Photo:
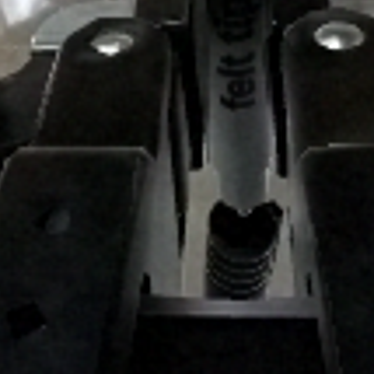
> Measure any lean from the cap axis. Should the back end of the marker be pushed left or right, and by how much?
Right, 5.7°

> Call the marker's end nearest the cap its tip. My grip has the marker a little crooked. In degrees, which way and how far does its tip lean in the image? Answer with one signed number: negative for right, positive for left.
-5.7°

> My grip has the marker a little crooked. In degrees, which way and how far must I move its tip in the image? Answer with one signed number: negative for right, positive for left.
5.7°

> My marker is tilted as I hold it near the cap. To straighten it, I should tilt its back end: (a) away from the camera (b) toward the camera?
a
